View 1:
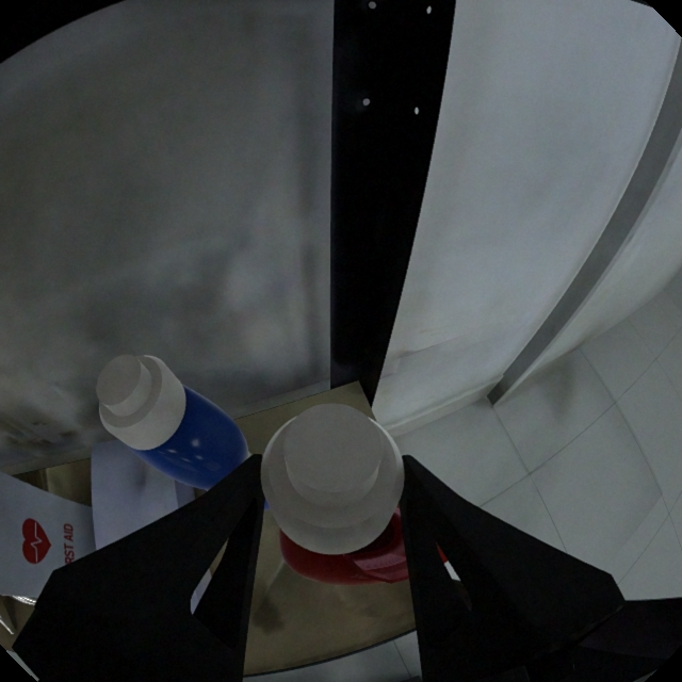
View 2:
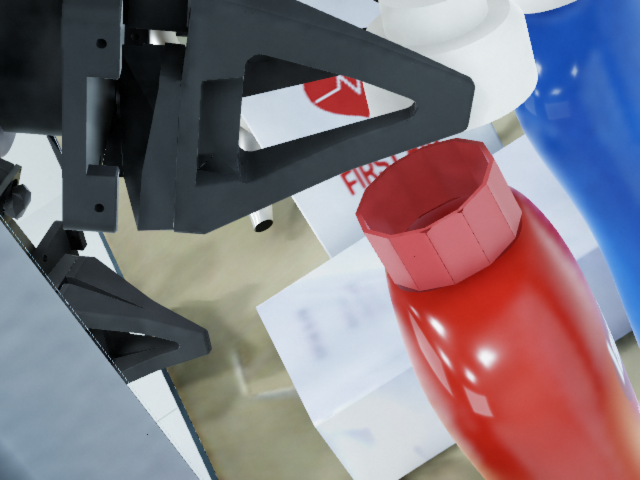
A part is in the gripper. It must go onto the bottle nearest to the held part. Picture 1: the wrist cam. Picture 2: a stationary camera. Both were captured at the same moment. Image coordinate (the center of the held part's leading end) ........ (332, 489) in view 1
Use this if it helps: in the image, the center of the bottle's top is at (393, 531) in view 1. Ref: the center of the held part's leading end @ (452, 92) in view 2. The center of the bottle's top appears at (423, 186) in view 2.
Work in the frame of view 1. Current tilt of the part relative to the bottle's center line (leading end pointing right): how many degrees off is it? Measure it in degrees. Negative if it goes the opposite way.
0

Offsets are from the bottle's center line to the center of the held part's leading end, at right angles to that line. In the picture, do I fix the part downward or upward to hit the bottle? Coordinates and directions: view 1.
Fix it downward in the picture.

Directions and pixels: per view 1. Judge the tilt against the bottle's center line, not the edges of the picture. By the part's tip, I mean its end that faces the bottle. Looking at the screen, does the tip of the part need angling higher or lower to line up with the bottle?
Higher

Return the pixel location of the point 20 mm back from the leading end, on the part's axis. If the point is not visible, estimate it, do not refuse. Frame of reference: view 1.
(332, 465)

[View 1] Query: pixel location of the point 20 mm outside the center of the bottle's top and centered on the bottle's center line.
(405, 530)

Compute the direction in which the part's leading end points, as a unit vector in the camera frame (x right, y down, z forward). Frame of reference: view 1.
[-0.02, 0.75, 0.67]

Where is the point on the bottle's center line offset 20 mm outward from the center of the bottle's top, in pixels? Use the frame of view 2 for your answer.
(391, 129)

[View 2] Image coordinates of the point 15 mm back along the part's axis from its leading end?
(441, 44)

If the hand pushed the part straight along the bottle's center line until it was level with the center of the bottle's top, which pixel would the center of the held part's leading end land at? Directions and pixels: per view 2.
(467, 120)

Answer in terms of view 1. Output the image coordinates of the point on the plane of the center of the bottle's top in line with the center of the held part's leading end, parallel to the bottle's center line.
(332, 493)

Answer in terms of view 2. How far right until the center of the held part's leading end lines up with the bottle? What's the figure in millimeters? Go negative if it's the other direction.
-19

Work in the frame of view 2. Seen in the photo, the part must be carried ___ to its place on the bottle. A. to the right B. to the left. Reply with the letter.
B
